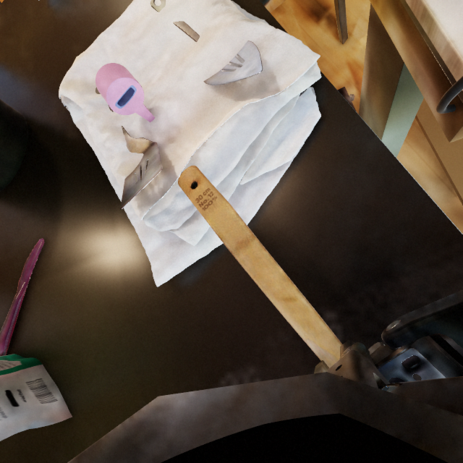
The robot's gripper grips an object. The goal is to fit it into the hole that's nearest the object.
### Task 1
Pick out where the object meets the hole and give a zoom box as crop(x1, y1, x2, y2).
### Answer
crop(80, 50, 290, 260)
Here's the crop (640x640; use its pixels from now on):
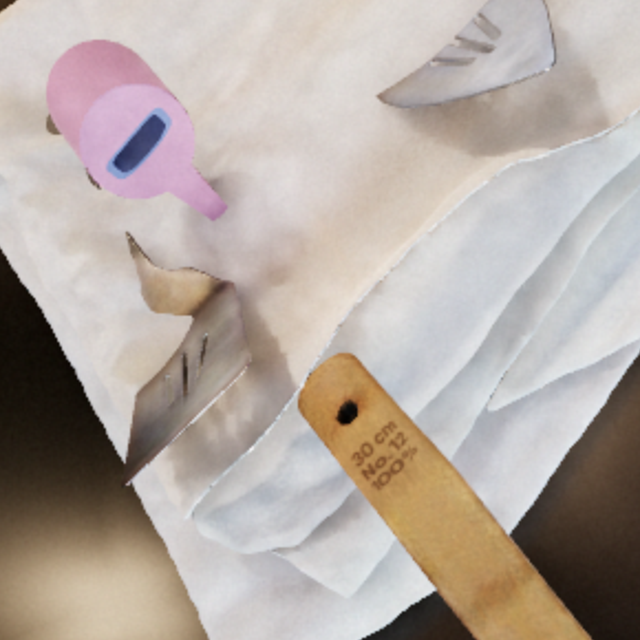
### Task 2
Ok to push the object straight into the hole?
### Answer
No. Swing the object's back end 8 deg away from the viewer, pivoting on its leading end. Then push it straight in.
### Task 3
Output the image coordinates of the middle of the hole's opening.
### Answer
x=140, y=145
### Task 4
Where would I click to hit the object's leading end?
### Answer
x=321, y=376
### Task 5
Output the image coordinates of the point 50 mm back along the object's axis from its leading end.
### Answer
x=411, y=485
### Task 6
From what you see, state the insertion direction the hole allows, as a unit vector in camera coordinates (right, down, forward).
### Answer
[-0.57, -0.73, 0.38]
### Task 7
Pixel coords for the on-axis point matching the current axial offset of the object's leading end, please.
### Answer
x=320, y=375
